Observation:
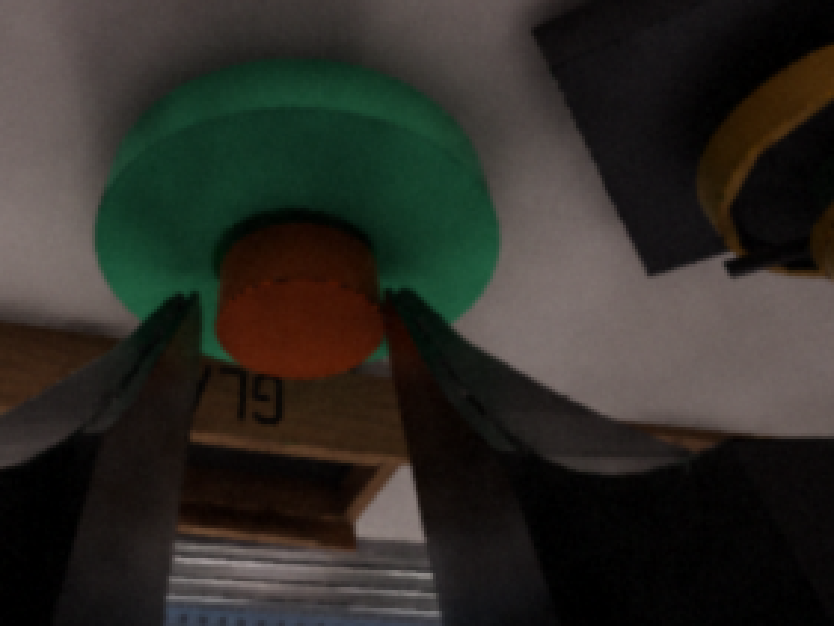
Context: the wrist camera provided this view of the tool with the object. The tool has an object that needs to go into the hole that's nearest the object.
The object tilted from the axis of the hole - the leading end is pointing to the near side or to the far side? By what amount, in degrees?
Far side, 1°
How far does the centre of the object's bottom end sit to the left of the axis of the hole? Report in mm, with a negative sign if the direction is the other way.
-1
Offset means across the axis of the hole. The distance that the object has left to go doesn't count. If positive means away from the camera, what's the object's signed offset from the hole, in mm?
+3 mm
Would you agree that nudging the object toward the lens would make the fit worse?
No
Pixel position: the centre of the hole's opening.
[293, 265]
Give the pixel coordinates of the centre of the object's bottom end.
[298, 276]
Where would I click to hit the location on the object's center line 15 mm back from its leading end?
[299, 333]
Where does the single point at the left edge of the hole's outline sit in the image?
[211, 264]
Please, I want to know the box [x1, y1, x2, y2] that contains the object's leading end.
[219, 222, 377, 323]
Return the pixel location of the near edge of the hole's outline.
[293, 208]
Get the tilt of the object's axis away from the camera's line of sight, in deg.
51°
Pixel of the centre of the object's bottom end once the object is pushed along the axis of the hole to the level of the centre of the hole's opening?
[298, 274]
